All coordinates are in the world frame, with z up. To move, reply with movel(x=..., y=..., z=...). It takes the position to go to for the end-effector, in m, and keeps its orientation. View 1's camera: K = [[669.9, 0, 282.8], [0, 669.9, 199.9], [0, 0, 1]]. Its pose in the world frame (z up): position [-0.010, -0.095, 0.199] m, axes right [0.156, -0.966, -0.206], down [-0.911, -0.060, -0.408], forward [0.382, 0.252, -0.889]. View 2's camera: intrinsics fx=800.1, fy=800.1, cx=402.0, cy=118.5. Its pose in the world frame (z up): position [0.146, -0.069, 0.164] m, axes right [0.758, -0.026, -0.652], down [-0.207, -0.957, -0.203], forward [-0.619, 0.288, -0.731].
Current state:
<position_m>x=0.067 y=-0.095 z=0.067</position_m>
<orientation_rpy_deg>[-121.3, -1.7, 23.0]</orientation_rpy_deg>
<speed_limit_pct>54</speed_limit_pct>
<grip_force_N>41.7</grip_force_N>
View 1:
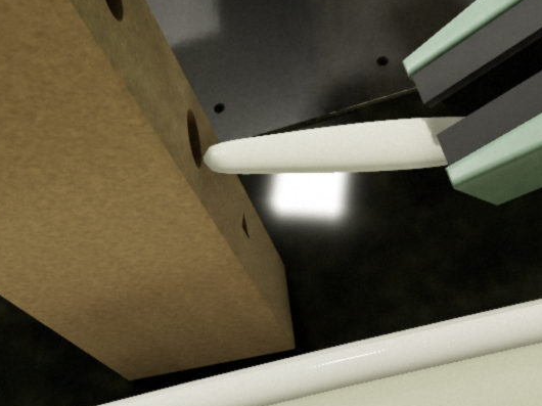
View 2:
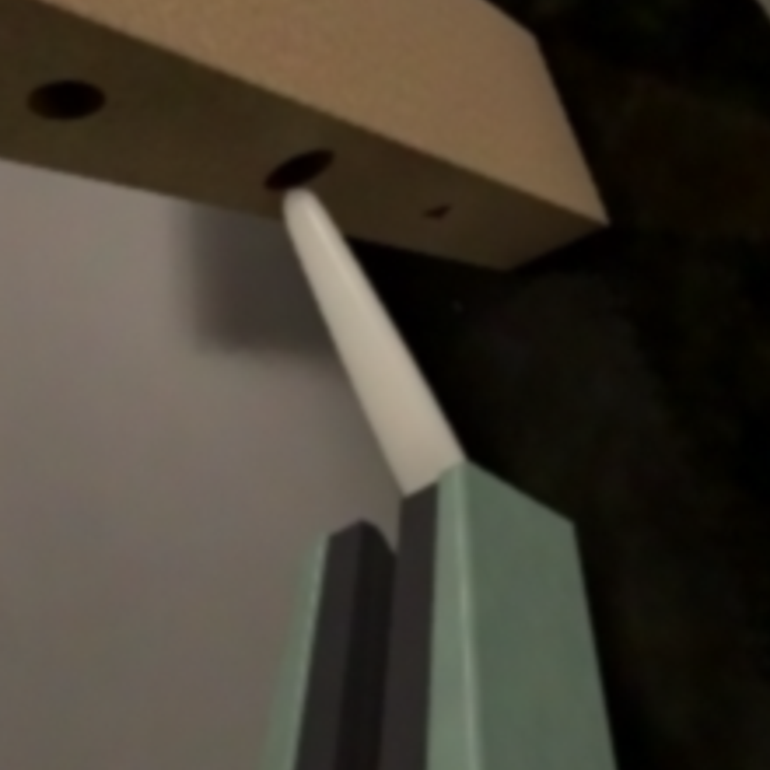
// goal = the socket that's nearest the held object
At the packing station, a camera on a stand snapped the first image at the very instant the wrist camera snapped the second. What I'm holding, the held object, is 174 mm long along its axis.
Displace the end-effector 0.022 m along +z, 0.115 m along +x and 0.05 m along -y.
movel(x=0.182, y=-0.145, z=0.089)
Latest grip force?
41.7 N
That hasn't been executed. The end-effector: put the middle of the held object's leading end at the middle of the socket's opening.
movel(x=0.071, y=-0.093, z=0.069)
